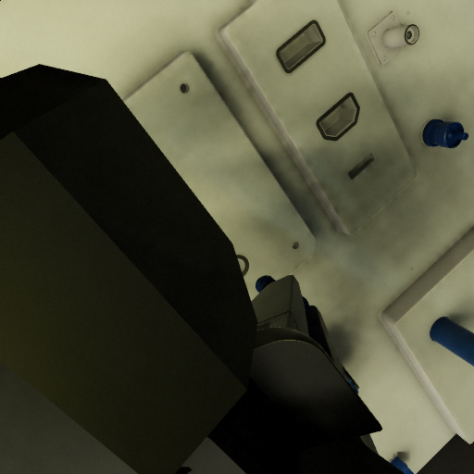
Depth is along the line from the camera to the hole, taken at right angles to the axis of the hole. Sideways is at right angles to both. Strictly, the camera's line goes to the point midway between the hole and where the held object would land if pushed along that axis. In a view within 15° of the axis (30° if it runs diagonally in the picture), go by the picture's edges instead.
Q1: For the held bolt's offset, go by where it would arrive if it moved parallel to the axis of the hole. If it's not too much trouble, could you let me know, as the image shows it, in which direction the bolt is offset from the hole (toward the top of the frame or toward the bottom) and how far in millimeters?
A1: Toward the top of the frame, 3.0 mm

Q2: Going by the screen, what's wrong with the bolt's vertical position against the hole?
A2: It's high

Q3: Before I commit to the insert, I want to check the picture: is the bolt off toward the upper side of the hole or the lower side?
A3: It's off toward the upper side in the picture.
